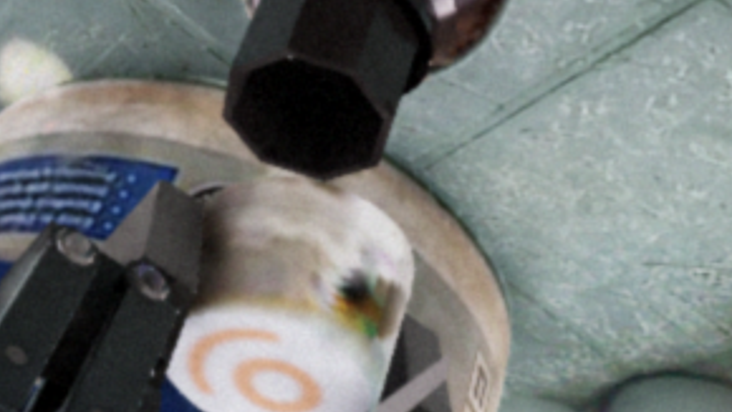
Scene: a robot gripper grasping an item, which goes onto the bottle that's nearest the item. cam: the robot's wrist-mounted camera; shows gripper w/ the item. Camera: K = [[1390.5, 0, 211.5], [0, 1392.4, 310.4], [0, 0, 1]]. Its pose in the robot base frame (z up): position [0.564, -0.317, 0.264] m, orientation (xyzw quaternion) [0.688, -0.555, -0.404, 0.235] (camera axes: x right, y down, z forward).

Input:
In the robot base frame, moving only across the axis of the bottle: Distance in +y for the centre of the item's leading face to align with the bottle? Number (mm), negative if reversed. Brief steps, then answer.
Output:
Move right ≈ -6.0 mm, along [-0.11, -0.99, 0.00]
Move away from the camera ≈ -1.3 mm, along [-0.99, 0.11, 0.00]
y: -6.0 × -0.99 + -1.3 × 0.11 = 5.8 mm
Final answer: +5.8
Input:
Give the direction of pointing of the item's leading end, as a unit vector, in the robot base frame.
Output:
[0.00, 0.03, -1.00]
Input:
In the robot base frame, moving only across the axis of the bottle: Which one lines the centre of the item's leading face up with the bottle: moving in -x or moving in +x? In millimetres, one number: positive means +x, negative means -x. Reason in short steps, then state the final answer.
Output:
Move right ≈ -6.0 mm, along [-0.11, -0.99, 0.00]
Move away from the camera ≈ -1.3 mm, along [-0.99, 0.11, 0.00]
x: -6.0 × -0.11 + -1.3 × -0.99 = 1.9 mm
Final answer: +1.9
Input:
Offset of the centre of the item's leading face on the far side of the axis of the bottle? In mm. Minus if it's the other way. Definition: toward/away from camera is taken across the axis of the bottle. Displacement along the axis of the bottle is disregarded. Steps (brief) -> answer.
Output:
Leading end at (301, 255), bottle at (305, 118)
Gap along the axis ≈ 23.1 mm
Pushed straight on, it lands at (342, 137)
Its miss has a component of 5.9 px away from the camera
Scale that way ≈ 4.7 px/mm
Offset = 5.9 / 4.7 = 1.3 mm
Final answer: +1.3
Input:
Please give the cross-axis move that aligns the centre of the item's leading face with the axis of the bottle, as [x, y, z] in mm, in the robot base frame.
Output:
[1.9, 5.8, 0.0]
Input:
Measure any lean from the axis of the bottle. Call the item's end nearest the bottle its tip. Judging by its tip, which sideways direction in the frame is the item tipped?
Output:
Left
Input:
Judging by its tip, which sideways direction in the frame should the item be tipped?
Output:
Right
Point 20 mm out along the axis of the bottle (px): (268, 218)
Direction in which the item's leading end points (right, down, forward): [0.26, -0.78, 0.57]
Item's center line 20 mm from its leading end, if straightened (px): (261, 371)
